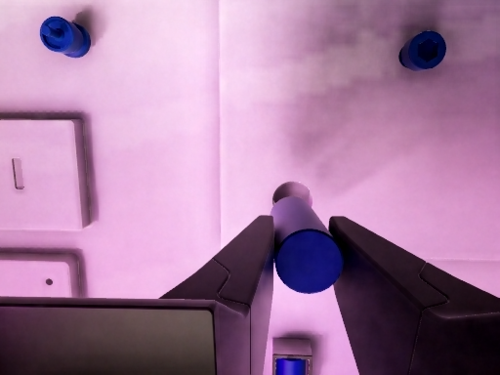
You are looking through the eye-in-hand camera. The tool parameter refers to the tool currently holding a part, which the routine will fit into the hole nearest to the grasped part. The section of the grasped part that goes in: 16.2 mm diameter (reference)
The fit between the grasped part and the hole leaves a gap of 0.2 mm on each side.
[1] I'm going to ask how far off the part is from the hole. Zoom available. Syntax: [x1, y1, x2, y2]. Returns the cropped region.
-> [200, 150, 360, 310]
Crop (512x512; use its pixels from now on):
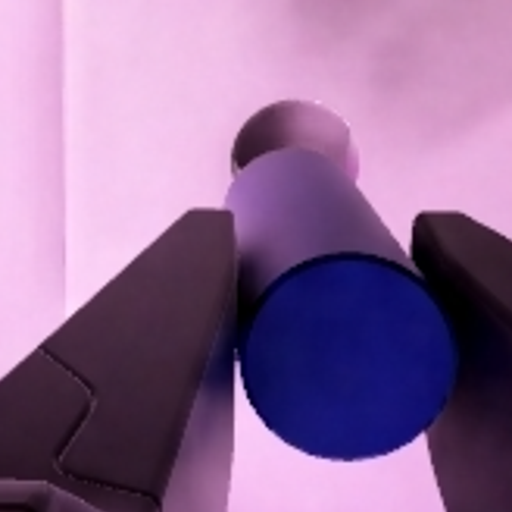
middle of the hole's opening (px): (295, 162)
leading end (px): (292, 217)
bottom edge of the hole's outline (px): (293, 224)
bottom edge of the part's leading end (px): (291, 286)
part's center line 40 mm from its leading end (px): (328, 325)
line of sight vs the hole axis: 14 degrees
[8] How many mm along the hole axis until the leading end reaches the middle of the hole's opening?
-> Can't tell exactly from nearly end-on: roughly 10 to 27 mm. A look from the side would help.
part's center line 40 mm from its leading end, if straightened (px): (319, 353)
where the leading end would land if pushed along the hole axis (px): (282, 170)
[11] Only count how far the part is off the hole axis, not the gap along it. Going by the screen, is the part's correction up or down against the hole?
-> The correction is up on the screen.
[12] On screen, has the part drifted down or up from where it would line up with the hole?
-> Down
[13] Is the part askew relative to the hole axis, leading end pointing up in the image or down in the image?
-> down
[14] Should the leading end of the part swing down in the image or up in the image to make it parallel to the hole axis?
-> up
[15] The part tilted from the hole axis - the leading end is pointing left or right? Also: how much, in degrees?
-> left, 1 degree
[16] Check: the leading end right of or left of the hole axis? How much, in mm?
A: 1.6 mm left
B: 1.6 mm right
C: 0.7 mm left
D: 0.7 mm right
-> A
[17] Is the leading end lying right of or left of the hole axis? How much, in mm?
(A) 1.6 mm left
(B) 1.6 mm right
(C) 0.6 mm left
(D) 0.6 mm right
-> A
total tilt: 3 degrees
